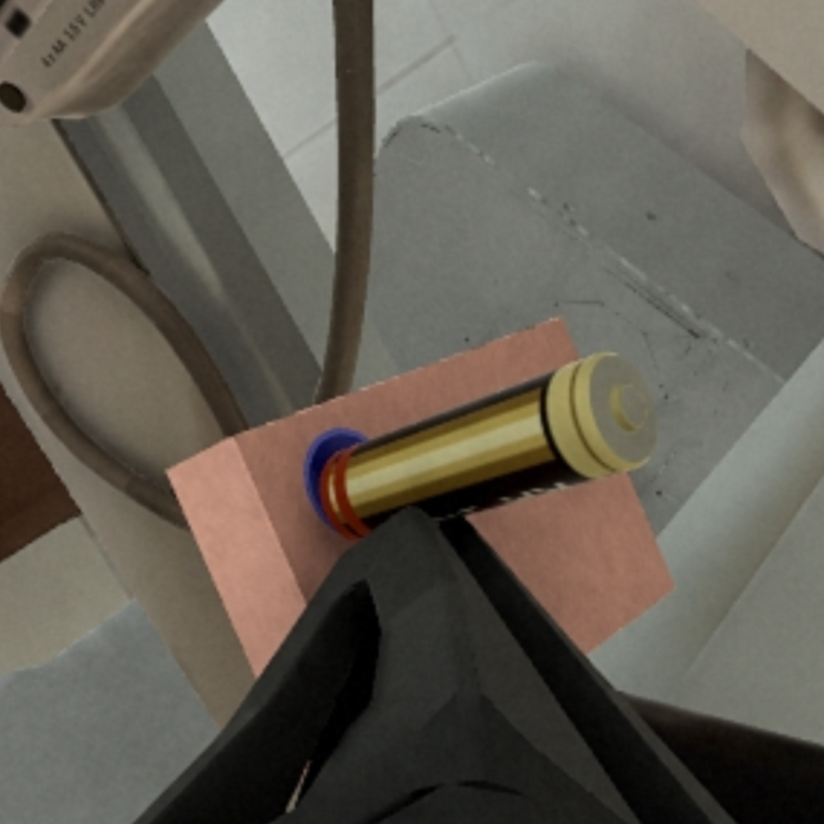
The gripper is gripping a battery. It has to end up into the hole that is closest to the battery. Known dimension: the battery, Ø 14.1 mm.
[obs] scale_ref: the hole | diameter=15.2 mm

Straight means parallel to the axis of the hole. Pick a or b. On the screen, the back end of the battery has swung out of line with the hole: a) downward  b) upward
a
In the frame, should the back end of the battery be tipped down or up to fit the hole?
up
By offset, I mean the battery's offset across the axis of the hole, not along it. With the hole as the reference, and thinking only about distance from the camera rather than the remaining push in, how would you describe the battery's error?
Closer to the camera than the target
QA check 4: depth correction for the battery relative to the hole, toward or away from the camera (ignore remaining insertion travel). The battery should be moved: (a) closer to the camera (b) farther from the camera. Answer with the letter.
b
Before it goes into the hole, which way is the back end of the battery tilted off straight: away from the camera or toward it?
The back end is tilted 1.9° away from the camera.
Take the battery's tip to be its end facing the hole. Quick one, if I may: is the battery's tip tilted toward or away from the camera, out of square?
Toward
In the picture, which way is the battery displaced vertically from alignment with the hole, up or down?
Down
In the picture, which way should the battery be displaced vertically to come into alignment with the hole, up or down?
Up
